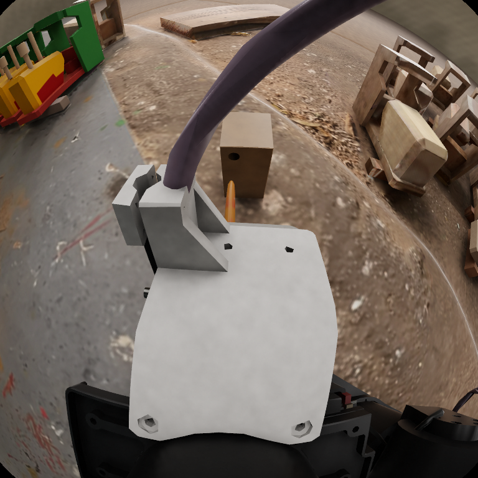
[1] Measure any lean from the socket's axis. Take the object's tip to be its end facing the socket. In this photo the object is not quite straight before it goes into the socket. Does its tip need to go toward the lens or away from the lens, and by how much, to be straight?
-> Away from the lens, 9°
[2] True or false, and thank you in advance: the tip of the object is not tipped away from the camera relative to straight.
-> True
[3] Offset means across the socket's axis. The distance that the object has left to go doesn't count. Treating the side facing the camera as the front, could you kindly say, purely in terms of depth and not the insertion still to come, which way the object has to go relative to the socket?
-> Toward the front
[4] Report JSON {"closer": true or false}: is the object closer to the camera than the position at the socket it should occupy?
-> {"closer": false}
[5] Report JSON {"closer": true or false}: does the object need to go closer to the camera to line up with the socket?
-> {"closer": true}
